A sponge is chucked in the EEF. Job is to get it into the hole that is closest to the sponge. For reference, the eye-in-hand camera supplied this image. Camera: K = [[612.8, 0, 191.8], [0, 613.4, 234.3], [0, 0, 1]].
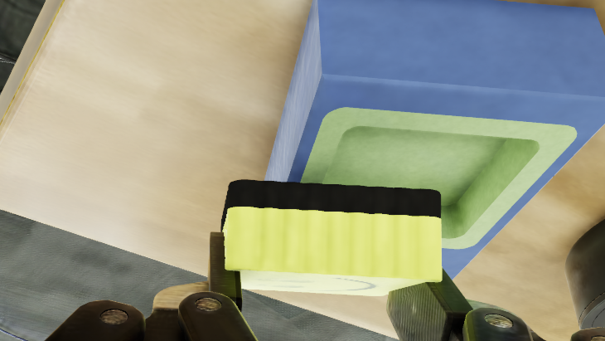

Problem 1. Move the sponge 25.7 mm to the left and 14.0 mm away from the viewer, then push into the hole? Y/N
No. That move goes the wrong way. Tilt the sponge's rear end 5° to the right and 19° toward the viewer, pivoting on its leading end. Roll it 2° clockwise, as seen from its rear end. Move the sponge 25.7 mm to the right and 14.0 mm away from the viewer. Then slide it straight in.
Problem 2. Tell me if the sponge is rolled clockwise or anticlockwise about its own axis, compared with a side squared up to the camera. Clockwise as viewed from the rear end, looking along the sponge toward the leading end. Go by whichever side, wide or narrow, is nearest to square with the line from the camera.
Clockwise
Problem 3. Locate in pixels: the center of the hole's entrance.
(410, 189)
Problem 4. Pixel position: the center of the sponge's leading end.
(316, 206)
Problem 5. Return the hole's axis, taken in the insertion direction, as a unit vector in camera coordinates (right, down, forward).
[0.06, -0.87, 0.50]
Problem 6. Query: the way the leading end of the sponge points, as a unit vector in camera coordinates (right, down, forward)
[0.06, -0.98, 0.17]
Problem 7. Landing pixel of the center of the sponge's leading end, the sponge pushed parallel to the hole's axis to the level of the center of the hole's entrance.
(315, 172)
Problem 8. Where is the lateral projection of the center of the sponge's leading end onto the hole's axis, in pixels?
(415, 223)
